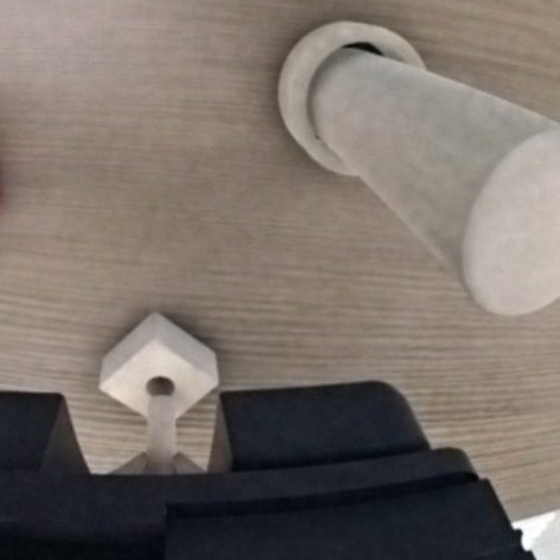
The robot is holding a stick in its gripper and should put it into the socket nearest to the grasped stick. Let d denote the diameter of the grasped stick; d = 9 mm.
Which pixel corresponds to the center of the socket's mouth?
[160, 388]
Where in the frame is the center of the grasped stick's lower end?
[161, 403]
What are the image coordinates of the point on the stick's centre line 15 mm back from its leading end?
[161, 437]
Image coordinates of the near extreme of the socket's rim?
[160, 377]
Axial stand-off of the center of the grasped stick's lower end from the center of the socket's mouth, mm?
3.5 mm
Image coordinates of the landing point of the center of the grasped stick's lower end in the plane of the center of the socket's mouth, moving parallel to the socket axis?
[161, 396]
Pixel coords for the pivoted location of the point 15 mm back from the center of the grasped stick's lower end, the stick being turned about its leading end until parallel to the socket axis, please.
[161, 436]
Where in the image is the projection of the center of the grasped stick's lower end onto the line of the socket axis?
[160, 395]
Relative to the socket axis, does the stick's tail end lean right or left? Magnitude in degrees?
0°
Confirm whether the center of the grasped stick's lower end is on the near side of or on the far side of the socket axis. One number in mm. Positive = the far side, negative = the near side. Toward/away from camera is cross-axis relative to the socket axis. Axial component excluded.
4.0
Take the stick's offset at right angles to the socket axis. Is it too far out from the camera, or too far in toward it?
Too far out from the camera, 4.0 mm.
